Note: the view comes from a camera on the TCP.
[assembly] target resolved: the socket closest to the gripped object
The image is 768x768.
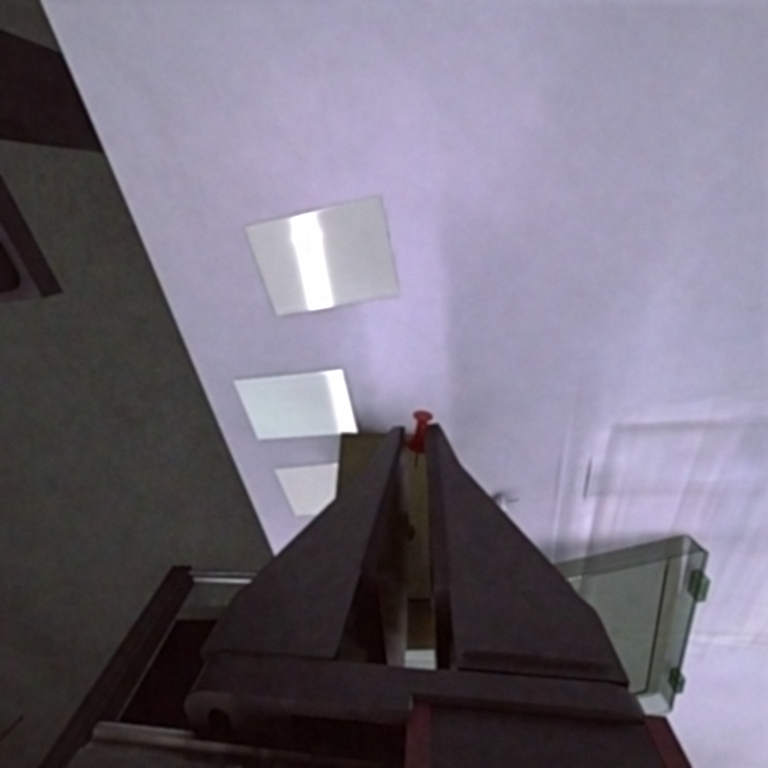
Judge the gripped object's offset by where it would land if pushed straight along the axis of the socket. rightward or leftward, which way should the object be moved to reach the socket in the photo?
leftward

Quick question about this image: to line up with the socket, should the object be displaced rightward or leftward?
It should be displaced leftward.

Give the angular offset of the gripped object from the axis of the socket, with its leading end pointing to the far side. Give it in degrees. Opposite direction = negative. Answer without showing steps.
-5

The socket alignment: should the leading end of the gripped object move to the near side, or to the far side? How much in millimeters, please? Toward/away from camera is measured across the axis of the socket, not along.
1.6 mm to the near side
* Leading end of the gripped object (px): (415, 468)
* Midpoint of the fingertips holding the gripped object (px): (419, 456)
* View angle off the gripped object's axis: 54 degrees
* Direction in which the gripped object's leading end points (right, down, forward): [-0.08, 0.91, 0.40]
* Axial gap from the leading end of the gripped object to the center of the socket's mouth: 31.0 mm
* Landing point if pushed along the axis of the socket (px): (406, 528)
